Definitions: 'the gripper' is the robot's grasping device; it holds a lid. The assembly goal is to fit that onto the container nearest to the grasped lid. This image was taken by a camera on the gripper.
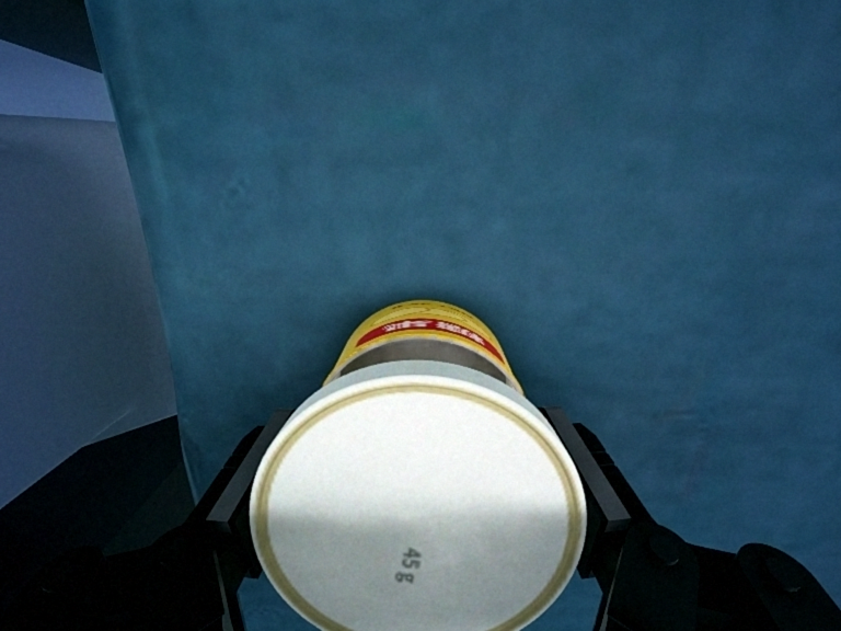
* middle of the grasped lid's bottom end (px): (417, 503)
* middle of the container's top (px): (421, 435)
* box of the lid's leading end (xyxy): [265, 360, 572, 620]
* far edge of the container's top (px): (418, 519)
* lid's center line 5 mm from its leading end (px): (417, 519)
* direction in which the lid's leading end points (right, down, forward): [0.02, -0.24, 0.97]
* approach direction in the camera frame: [0.02, -0.33, 0.94]
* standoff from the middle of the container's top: 30.7 mm
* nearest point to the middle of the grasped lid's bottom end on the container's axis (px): (418, 514)
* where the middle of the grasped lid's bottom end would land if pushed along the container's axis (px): (420, 426)
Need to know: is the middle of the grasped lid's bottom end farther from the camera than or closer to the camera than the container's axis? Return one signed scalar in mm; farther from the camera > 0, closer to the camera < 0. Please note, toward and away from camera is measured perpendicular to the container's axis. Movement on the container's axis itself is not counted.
-3.4
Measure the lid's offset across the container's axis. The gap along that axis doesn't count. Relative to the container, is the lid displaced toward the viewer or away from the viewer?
Toward the viewer
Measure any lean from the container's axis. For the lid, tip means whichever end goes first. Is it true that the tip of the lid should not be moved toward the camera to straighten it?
No
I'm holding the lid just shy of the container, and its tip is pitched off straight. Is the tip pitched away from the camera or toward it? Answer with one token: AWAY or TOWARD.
AWAY
